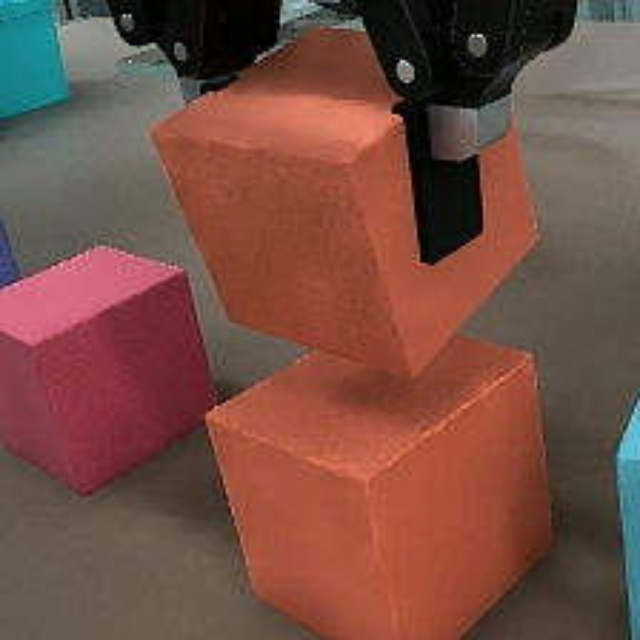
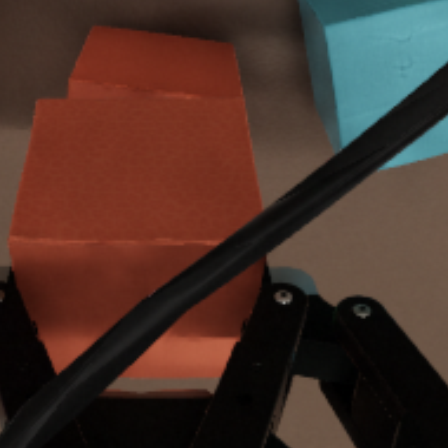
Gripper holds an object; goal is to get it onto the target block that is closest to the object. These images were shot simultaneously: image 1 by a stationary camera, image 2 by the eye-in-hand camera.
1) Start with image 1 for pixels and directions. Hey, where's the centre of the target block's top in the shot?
(370,382)

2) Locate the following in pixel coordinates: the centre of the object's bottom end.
(384,283)

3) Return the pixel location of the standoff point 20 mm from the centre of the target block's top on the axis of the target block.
(356,313)

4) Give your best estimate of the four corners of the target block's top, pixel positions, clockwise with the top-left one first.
(202,411), (376,309), (535,353), (361,482)

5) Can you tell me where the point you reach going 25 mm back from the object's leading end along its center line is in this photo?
(362,202)

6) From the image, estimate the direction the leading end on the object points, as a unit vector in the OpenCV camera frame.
[0.19, 0.84, 0.51]

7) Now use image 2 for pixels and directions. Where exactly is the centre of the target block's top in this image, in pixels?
(146,171)

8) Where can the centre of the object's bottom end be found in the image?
(140,172)

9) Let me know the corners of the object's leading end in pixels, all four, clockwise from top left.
(35,96), (245,95), (230,235), (52,235)

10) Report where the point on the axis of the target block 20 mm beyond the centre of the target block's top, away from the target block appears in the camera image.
(143,202)

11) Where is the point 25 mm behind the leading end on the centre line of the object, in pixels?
(140,229)

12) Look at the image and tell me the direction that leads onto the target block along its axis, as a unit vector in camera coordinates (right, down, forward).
[0.05, -0.39, 0.92]

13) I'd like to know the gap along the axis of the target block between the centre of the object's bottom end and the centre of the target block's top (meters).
0.0223

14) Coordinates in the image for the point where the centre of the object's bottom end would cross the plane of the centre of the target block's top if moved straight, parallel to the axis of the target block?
(144,138)

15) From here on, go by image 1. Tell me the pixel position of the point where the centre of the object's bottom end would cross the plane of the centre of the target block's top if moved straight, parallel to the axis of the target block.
(399,357)

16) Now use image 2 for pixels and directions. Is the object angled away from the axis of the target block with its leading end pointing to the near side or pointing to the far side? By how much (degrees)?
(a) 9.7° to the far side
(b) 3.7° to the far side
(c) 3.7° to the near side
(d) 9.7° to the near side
d

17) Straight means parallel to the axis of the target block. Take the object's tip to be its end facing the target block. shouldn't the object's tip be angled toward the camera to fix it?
no

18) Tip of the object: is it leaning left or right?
Left.

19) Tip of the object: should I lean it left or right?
Right.

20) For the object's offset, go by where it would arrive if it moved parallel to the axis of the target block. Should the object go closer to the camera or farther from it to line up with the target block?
Farther

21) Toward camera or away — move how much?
13.1 mm away from the camera.

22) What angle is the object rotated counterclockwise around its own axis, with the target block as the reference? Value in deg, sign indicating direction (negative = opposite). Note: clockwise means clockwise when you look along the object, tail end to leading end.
6.2

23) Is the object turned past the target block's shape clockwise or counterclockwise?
counterclockwise

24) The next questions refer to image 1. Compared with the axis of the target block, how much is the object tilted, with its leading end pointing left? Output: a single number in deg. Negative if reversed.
-4.4

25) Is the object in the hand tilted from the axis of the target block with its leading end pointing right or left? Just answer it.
Right
